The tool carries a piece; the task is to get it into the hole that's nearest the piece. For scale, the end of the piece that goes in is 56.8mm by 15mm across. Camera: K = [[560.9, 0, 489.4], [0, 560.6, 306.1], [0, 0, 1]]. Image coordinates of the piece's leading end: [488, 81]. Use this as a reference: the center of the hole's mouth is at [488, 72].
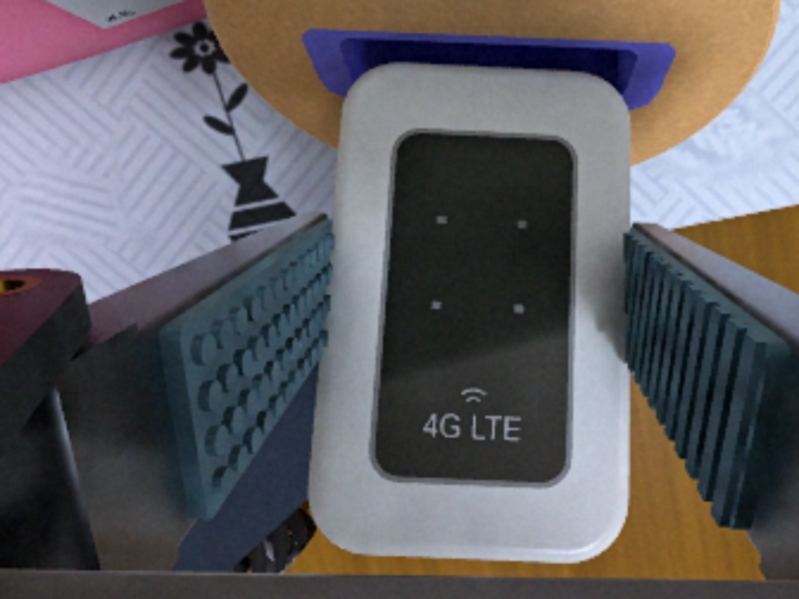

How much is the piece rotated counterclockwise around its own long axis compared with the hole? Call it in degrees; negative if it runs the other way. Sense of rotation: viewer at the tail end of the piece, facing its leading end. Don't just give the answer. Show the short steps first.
Across its leading end, its midline runs from [379, 75] to [597, 86]
Matched to the hole, that would run from [380, 76] to [598, 85]
So it's rolled about 1° clockwise
Final answer: -1
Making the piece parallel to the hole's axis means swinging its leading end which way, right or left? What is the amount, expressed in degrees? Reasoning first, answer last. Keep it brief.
Leading end at [488, 81]
50 mm back along its center line: [477, 319]
If it were straight, that would be at [476, 315]
The difference has a component of 1.1 px right
At about 5.27 px/mm, that's 1.1 / 5.27 = 0.2 mm
Its tail end leans asin(0.2 / 50) = 0° that way
Final answer: 0 degrees
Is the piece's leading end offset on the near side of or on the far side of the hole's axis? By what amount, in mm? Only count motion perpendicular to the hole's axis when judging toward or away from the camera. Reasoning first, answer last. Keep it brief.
Leading end at [488, 81], hole at [488, 72]
Gap along the axis ≈ 2.2 mm
Pushed straight in, it lands at [489, 72]
Its miss has a component of 0.9 px to the near side
Scale that way ≈ 3.1 px/mm
Offset = 0.9 / 3.1 = 0.3 mm
Final answer: Near side, 0.3 mm
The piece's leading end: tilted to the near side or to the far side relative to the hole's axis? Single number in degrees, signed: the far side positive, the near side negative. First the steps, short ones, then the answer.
If it were straight, the piece would be seen about 54° from end-on
It's seen about 59° from end-on
Its tail end leans 59 - 54 = 5° to the far side, so its leading end points to the near side
Final answer: -5
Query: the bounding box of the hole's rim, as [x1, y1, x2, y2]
[342, 38, 633, 102]
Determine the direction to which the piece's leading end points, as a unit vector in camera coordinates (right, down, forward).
[0.04, -0.99, 0.16]
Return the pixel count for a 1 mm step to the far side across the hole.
3.1
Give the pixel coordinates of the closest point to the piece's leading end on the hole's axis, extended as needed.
[487, 81]
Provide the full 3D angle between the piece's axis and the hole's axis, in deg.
5 degrees
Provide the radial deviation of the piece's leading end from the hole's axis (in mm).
0.3 mm
